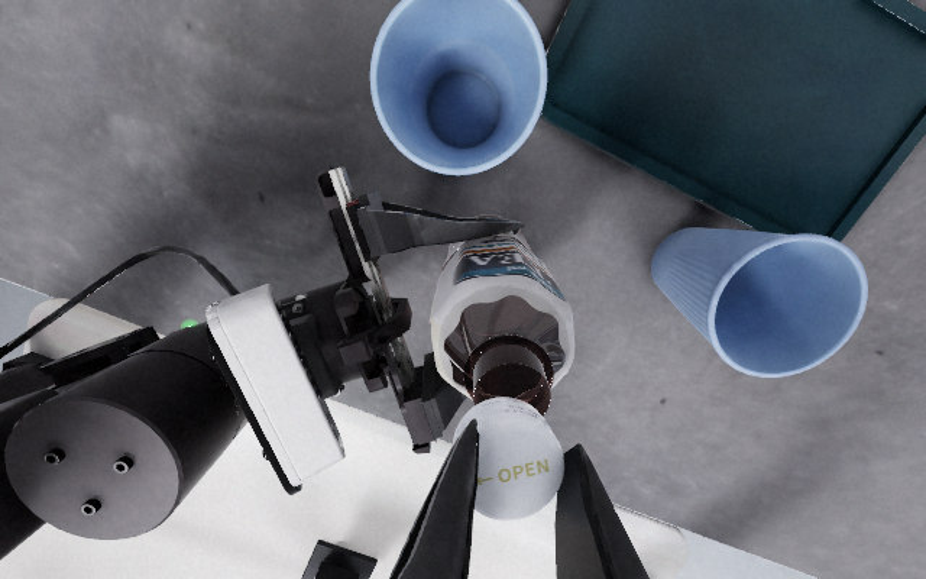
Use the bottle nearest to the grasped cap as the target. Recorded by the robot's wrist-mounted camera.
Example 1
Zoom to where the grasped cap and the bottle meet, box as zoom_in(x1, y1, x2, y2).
zoom_in(400, 300, 640, 540)
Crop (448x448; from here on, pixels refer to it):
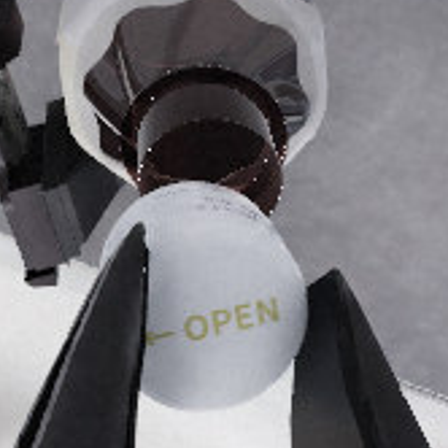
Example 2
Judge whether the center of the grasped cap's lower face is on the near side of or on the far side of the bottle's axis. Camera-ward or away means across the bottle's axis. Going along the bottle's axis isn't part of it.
far side
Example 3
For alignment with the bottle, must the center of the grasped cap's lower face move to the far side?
no
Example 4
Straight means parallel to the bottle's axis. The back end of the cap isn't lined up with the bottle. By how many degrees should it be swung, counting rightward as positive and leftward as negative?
-8°
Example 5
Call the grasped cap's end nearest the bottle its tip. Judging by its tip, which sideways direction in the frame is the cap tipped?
Left
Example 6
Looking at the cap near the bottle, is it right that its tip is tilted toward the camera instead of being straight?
No
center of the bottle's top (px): (209, 184)
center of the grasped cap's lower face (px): (190, 268)
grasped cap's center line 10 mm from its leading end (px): (202, 302)
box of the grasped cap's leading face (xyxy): [99, 181, 279, 352]
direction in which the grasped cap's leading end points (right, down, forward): [-0.09, -0.12, 0.99]
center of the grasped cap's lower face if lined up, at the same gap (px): (214, 208)
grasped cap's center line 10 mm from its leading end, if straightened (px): (195, 313)
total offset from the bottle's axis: 11.9 mm
